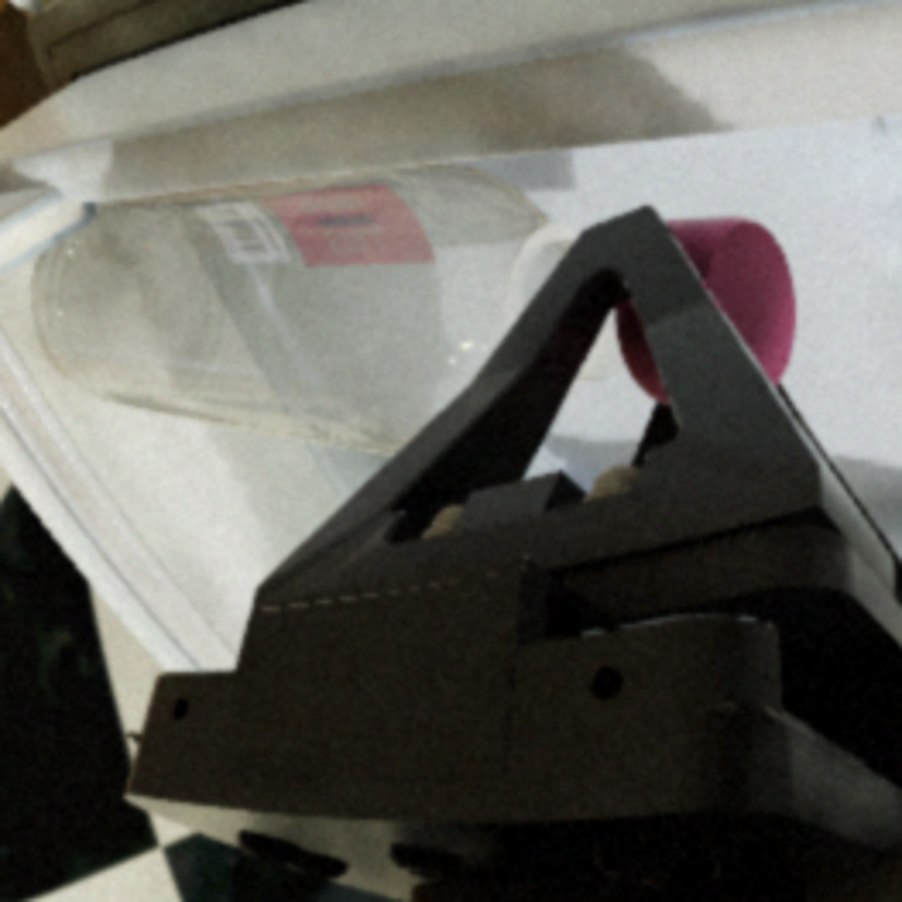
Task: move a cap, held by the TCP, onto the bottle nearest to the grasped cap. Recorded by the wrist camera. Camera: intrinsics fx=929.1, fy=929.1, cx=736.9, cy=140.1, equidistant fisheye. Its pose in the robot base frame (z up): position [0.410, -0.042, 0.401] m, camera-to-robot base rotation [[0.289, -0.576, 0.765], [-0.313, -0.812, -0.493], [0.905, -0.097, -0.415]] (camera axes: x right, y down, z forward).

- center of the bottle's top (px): (601, 310)
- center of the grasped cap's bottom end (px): (671, 312)
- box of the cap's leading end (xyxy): [612, 220, 720, 404]
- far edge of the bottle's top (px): (638, 310)
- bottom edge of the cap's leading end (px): (673, 404)
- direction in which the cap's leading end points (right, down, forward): [-0.85, 0.11, 0.51]
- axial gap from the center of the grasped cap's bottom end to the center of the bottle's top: 15.3 mm
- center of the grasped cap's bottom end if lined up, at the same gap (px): (677, 309)
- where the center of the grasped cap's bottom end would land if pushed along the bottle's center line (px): (595, 313)
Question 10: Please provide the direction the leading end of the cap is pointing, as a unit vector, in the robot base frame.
[0.08, -0.08, -0.99]
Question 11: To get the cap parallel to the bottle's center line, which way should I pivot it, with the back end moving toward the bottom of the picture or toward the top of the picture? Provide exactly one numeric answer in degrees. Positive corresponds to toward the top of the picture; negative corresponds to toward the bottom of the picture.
0
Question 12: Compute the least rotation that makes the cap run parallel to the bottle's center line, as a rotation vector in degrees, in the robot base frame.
[4, 4, 0]
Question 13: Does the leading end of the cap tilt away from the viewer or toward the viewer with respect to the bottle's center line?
away
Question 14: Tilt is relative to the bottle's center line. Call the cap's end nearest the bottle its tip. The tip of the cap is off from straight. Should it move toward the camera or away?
toward
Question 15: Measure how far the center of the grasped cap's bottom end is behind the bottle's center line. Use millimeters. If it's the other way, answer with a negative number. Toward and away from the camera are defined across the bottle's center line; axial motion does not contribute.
-2.0
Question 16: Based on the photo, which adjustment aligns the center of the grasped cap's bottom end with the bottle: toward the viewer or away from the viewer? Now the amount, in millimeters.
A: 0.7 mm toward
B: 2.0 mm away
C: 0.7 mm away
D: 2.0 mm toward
B
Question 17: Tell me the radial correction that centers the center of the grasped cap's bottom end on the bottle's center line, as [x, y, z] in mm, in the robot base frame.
[1.8, -1.1, 0.0]
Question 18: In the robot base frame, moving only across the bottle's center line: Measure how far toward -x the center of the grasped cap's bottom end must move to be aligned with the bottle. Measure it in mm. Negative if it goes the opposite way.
-1.8
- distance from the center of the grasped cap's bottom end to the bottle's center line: 2.1 mm
